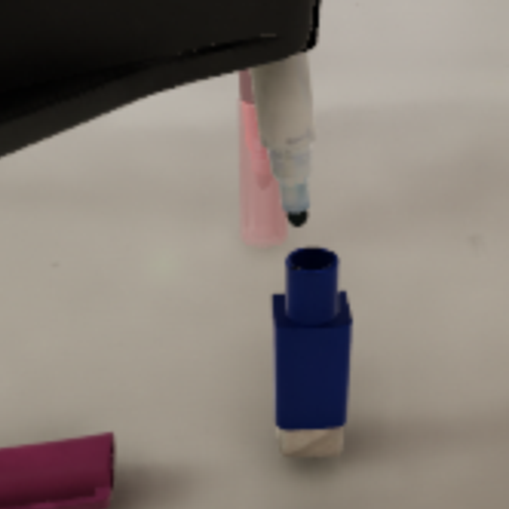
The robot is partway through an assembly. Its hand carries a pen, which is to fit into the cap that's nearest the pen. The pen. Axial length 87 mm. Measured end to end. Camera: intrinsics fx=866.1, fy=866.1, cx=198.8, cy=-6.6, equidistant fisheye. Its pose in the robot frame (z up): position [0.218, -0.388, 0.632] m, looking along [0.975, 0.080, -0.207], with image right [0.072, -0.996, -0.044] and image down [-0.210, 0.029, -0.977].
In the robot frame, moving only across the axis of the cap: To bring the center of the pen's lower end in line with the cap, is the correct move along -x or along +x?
-x
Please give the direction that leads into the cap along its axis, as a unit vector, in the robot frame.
[0.00, 0.00, -1.00]
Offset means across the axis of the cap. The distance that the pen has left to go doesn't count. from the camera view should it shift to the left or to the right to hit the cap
to the right
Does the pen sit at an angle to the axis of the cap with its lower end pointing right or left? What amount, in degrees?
right, 6°
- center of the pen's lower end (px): (298, 225)
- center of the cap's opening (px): (312, 259)
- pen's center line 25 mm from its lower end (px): (281, 84)
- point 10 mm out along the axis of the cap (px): (312, 205)
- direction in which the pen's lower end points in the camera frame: [0.14, 0.97, 0.19]
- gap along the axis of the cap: 5 mm
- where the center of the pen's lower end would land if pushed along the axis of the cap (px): (298, 252)
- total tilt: 6°
